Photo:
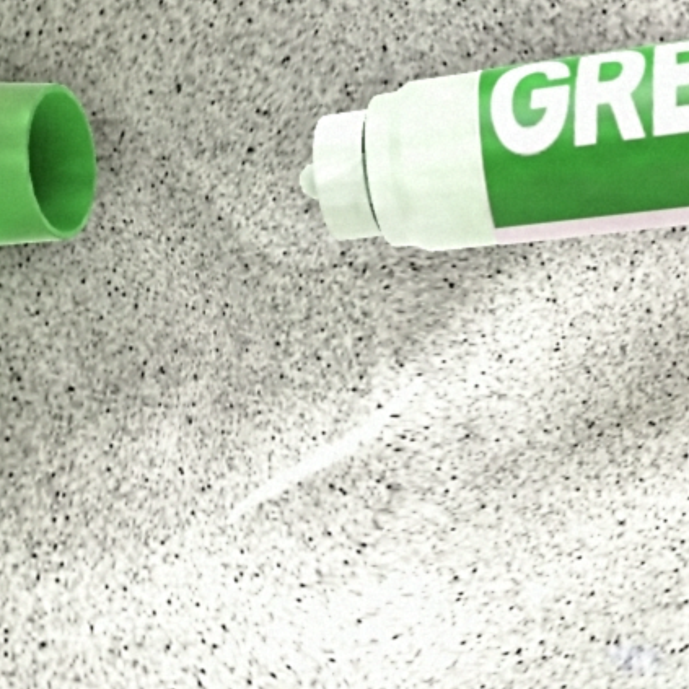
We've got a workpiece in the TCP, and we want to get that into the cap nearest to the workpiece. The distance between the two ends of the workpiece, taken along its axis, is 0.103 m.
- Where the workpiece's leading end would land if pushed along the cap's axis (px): [98, 189]
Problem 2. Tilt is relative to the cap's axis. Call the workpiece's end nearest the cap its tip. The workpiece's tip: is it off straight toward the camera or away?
Away, by 6°.
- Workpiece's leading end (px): [300, 182]
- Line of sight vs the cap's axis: 64°
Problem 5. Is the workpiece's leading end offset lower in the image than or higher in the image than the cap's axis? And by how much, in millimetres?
3.0 mm lower
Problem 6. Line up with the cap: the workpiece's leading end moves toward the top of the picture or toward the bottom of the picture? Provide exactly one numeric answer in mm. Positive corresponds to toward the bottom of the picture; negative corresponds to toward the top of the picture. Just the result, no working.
-3.0
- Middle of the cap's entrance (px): [63, 162]
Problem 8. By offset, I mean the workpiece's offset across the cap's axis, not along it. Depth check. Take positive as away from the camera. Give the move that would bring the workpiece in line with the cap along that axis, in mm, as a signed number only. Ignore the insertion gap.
-8.0
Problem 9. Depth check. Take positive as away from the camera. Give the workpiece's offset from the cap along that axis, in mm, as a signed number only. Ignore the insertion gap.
+8.0
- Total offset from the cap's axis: 8.5 mm
